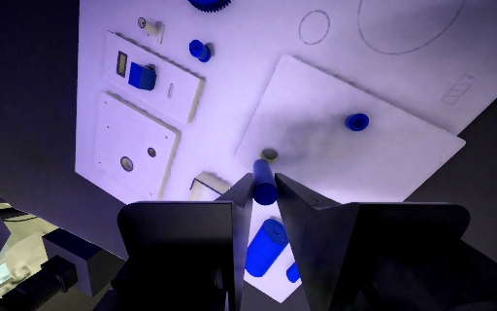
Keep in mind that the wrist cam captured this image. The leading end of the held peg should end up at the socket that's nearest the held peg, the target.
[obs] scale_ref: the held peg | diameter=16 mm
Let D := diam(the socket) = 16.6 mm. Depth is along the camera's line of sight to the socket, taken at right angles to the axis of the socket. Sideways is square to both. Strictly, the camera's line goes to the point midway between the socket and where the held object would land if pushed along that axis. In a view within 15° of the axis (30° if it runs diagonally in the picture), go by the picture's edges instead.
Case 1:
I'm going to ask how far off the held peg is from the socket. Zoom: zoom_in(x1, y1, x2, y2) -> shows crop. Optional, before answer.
zoom_in(200, 120, 300, 220)
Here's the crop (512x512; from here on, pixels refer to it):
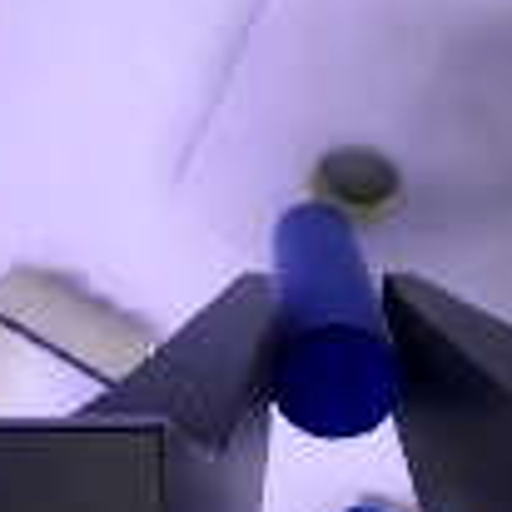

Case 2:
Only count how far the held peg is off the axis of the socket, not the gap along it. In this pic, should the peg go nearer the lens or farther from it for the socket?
Nearer

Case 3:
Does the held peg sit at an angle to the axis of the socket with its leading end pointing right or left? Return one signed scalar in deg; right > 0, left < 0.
-12

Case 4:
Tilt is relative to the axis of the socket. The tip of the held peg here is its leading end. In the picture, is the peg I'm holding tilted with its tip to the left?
Yes

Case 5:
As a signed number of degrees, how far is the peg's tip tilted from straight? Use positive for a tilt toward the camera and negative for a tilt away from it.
-5°

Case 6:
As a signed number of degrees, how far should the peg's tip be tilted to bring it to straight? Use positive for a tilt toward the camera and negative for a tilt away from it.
+5°
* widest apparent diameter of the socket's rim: 89 px
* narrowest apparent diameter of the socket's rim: 84 px
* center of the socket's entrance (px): (353, 186)

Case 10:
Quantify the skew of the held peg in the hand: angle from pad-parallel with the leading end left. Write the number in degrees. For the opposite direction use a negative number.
-2
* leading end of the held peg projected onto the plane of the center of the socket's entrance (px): (321, 226)

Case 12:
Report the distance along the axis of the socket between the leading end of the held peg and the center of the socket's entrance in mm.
Unclear at this size: about 7 to 22 mm. A closer look would settle it.
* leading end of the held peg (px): (313, 241)
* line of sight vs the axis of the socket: 17°
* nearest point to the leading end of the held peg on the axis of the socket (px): (348, 200)
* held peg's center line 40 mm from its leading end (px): (330, 346)
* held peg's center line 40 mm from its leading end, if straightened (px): (266, 343)
